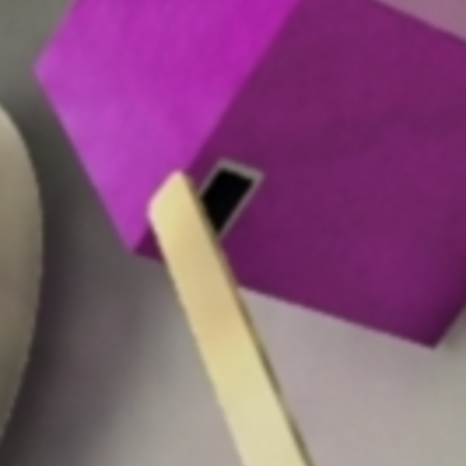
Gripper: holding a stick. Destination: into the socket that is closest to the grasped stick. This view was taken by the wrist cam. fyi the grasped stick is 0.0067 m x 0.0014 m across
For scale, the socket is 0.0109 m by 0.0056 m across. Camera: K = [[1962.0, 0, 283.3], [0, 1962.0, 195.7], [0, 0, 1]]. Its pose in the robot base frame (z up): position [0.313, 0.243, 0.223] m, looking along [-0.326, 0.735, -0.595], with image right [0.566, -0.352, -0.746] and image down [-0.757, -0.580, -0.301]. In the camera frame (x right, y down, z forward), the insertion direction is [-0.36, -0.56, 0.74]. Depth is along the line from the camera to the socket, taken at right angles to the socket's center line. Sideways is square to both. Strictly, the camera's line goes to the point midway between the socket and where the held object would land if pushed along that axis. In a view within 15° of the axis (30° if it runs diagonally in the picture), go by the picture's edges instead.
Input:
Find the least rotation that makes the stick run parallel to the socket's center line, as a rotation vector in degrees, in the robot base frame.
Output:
[9, 0, 0]

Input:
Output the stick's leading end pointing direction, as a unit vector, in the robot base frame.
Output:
[-0.03, 0.99, -0.15]

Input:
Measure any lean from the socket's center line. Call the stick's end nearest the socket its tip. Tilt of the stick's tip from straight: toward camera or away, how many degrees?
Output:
Away, 8°

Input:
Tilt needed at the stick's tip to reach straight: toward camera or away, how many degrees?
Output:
Toward, 8°

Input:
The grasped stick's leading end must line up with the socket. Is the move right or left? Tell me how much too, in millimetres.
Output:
Right, 3.7 mm

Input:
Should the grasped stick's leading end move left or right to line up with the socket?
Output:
Right

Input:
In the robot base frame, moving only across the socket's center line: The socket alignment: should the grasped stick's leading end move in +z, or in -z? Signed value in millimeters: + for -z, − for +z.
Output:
9.8

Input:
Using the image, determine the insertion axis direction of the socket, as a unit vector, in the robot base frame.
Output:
[-0.02, 1.00, 0.00]

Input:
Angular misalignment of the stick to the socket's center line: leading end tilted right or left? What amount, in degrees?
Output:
Right, 4 deg

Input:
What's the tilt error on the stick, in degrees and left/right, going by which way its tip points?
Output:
4° right

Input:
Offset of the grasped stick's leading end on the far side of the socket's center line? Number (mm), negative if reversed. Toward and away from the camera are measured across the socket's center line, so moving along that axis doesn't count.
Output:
-9.2

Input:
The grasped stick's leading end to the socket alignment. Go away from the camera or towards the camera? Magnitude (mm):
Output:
Away, 9.2 mm

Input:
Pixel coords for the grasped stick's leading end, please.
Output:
x=166, y=188

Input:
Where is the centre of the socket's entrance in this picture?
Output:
x=214, y=208

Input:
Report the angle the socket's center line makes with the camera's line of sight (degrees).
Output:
41 deg

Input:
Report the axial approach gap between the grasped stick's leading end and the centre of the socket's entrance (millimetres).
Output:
3.0 mm

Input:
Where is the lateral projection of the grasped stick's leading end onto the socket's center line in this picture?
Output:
x=223, y=222

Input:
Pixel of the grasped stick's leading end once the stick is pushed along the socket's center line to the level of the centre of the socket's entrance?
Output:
x=158, y=174
